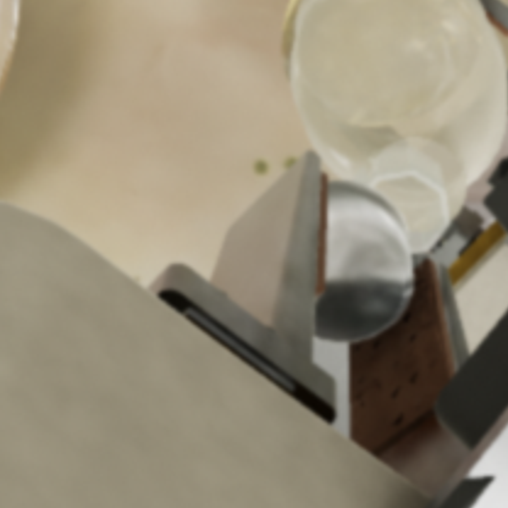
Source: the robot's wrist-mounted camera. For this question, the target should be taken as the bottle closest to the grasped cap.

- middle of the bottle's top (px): (402, 215)
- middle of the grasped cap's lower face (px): (341, 241)
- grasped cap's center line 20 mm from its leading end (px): (340, 288)
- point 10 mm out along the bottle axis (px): (405, 234)
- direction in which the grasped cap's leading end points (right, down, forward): [0.02, -0.49, 0.87]
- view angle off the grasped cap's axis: 29°
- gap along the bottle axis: 22 mm
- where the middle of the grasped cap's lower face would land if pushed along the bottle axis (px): (341, 198)
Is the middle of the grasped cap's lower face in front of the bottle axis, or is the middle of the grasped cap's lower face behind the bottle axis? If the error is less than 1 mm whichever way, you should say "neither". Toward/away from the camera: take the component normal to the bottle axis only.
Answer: in front
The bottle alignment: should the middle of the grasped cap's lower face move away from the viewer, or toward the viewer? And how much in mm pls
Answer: away, 6 mm
